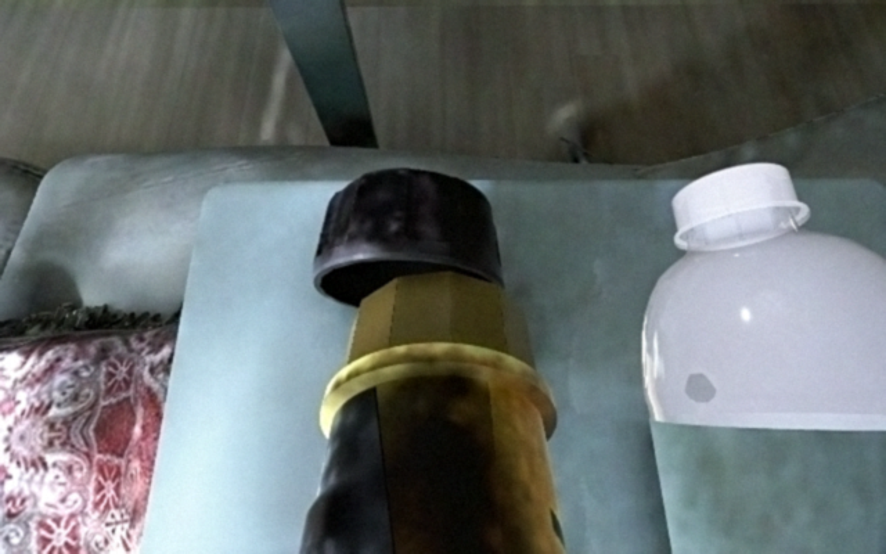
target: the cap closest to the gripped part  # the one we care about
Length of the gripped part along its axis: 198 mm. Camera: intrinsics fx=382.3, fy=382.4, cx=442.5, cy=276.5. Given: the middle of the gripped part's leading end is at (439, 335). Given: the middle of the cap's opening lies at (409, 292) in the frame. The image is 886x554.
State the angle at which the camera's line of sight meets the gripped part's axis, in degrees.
51
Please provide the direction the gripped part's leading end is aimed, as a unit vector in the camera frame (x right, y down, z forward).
[0.00, -0.67, 0.74]
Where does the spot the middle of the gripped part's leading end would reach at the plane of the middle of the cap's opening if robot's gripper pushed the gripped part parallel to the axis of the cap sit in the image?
(440, 293)
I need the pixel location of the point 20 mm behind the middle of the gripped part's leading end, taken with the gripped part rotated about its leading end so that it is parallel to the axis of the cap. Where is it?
(437, 416)
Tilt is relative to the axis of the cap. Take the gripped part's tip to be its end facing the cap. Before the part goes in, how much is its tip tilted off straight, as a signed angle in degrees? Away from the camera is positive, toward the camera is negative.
+28°
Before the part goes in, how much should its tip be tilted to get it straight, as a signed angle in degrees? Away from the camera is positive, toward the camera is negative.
-28°
